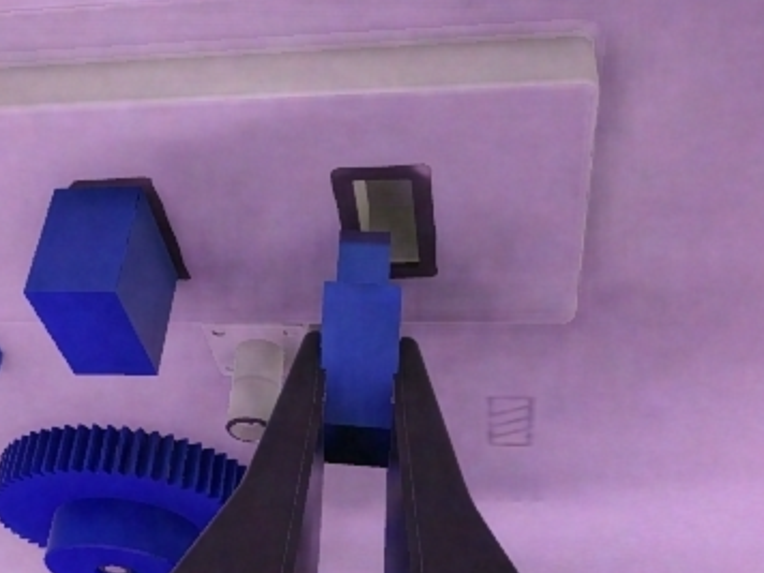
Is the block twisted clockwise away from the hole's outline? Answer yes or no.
Yes

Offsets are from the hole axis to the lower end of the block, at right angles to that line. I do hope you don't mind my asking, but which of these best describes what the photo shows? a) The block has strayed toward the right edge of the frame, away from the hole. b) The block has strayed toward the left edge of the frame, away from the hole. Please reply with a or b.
b

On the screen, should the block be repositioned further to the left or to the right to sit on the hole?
It should be repositioned further to the right.

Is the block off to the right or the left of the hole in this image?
The left

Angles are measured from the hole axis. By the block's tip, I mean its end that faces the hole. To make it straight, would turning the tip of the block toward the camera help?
Yes

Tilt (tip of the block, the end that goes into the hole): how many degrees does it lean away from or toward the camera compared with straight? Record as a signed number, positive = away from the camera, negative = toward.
4°

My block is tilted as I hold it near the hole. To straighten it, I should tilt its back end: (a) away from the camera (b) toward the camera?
a

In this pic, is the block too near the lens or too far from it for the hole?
Too far

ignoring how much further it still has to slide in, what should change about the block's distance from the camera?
make it closer

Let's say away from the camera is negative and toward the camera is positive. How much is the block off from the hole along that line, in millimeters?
-9.1 mm
